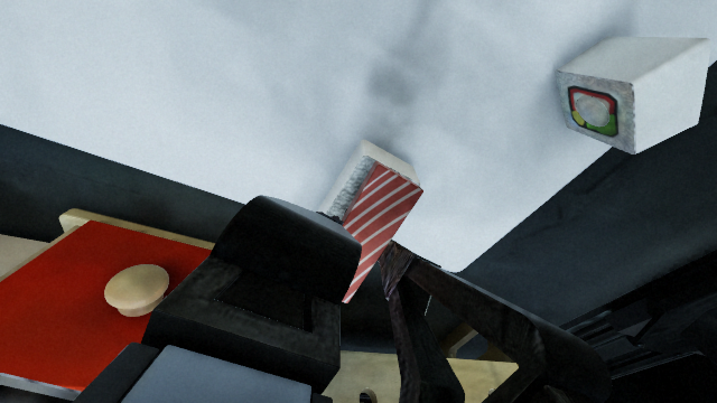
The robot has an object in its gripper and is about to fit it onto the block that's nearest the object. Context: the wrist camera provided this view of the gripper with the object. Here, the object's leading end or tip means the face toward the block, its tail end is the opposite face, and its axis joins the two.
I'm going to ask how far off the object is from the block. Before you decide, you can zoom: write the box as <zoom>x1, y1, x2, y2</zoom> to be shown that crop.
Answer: <zoom>290, 110, 520, 340</zoom>
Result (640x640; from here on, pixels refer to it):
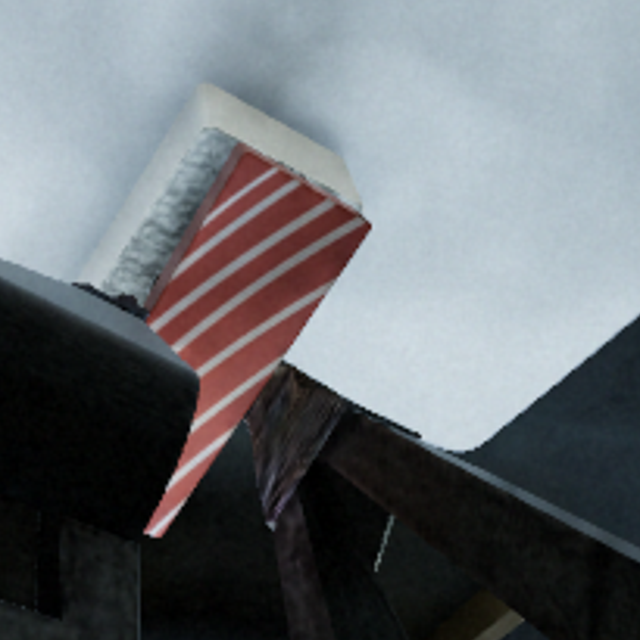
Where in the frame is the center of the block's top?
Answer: [192, 299]
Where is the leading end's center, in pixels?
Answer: [194, 340]
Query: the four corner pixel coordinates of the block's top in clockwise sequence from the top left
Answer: [201, 120], [370, 211], [186, 421], [42, 372]
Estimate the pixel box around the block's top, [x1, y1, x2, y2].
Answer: [42, 120, 370, 421]
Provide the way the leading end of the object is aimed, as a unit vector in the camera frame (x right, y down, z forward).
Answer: [-0.04, -0.34, 0.94]
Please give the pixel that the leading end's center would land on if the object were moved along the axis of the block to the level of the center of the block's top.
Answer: [192, 299]
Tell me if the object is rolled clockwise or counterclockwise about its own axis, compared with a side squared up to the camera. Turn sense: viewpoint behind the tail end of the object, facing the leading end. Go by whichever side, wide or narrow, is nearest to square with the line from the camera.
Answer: clockwise
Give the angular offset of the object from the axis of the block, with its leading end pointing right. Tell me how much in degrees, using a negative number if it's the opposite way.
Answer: -0.9
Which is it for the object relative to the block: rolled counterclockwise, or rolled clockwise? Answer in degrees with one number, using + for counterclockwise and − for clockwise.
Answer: 0.5
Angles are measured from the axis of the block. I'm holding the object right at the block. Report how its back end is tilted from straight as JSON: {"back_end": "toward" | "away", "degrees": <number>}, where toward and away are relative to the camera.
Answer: {"back_end": "toward", "degrees": 16.0}
